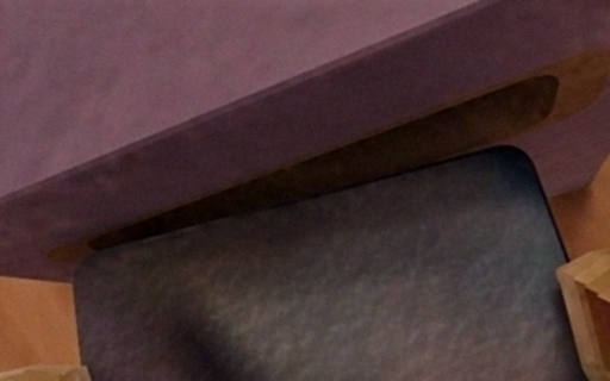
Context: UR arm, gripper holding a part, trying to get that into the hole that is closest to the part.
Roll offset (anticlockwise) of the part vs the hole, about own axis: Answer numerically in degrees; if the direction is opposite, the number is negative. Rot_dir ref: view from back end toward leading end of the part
-11
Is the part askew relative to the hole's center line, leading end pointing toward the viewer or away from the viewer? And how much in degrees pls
toward, 2°
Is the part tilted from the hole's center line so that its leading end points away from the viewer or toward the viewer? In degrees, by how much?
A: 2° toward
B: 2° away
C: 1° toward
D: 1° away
A
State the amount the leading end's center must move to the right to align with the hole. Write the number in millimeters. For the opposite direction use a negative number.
4.1
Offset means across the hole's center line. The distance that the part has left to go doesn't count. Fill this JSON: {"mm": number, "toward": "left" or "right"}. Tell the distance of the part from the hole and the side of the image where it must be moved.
{"mm": 4.1, "toward": "right"}
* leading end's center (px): (294, 206)
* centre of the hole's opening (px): (312, 183)
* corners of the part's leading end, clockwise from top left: (69, 254), (519, 134), (501, 162), (111, 265)
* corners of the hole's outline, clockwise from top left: (73, 245), (563, 65), (550, 121), (148, 260)
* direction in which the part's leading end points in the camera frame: [-0.23, -0.93, 0.28]
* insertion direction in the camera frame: [-0.24, -0.92, 0.31]
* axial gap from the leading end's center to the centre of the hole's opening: 3.3 mm
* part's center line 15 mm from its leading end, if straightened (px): (315, 288)
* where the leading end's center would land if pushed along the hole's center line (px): (290, 189)
